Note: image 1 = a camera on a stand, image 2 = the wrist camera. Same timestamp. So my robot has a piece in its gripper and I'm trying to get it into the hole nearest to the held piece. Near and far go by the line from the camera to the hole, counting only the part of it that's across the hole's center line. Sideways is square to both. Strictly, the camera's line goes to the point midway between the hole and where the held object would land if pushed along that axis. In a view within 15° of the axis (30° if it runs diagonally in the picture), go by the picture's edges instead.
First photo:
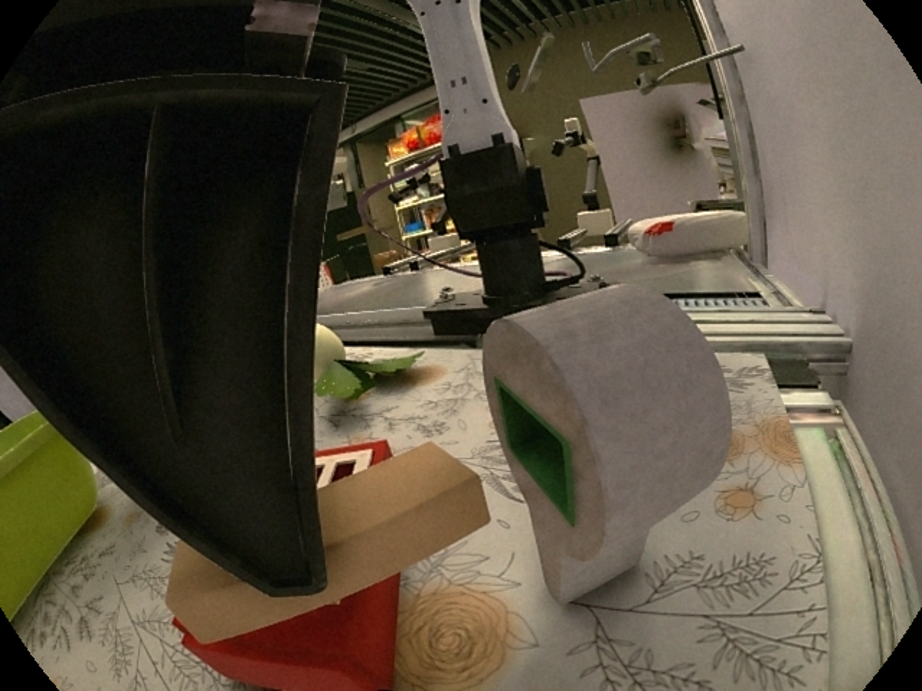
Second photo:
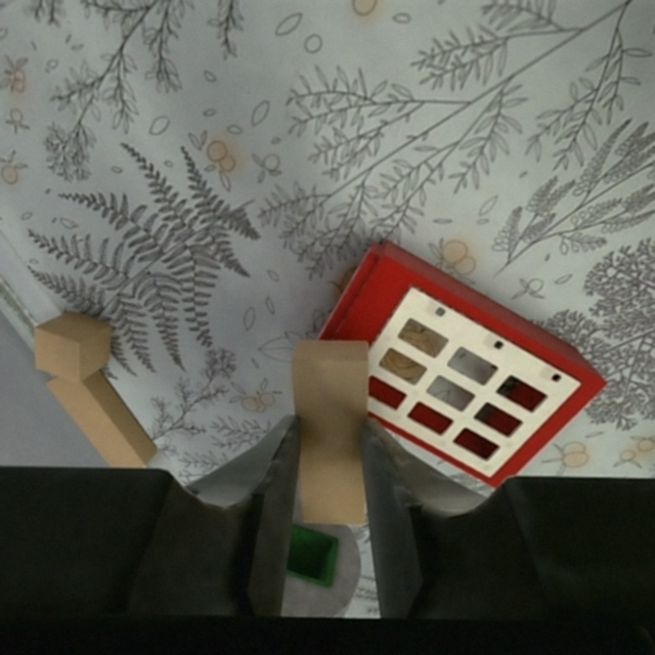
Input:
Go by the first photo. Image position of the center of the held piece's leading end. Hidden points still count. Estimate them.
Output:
[459, 478]

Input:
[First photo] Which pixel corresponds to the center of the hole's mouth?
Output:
[531, 446]

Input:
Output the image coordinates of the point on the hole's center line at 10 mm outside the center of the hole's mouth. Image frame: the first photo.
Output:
[489, 462]

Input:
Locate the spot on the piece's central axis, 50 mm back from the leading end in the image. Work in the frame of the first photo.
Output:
[274, 560]

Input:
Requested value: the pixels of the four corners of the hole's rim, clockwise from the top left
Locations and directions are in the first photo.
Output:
[498, 384], [562, 443], [568, 517], [510, 447]

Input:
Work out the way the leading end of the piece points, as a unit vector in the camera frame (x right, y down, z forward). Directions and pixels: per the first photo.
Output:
[0.84, -0.31, 0.45]

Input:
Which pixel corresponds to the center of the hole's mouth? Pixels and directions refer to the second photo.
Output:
[293, 548]

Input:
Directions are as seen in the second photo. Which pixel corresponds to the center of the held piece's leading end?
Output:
[334, 510]

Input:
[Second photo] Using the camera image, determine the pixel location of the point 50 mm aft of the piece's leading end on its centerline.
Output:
[332, 410]

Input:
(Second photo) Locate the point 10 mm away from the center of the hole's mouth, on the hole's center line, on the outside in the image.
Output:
[299, 531]

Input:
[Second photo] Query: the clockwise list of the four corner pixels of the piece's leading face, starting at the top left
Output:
[305, 494], [364, 497], [365, 526], [301, 523]

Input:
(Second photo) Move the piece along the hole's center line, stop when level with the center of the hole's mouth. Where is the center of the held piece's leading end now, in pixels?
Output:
[325, 535]

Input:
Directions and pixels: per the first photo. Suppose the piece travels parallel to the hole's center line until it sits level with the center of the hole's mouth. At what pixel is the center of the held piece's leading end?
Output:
[516, 456]

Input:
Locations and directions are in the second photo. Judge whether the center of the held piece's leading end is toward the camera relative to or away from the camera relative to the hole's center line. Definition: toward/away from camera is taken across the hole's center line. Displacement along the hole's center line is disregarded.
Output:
away

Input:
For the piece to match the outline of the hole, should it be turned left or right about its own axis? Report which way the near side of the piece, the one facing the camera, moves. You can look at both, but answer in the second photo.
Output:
left

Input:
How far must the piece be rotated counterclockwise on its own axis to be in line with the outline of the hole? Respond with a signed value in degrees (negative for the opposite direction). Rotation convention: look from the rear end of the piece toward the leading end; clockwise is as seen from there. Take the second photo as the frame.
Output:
-5

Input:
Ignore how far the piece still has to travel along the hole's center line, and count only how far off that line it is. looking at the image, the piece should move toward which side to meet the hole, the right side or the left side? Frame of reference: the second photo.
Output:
the left side

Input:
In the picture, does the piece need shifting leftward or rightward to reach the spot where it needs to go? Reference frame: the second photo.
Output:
It needs shifting leftward.

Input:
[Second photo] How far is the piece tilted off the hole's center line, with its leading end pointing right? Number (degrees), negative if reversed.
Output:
15

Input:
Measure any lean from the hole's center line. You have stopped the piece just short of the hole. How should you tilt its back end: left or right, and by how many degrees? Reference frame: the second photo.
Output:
Right, 15°

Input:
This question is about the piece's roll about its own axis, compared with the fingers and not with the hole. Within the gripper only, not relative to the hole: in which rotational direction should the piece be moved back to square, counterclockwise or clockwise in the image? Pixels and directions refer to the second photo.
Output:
Counterclockwise

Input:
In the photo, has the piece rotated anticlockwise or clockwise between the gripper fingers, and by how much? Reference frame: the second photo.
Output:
It has rotated 4° clockwise between the fingers.
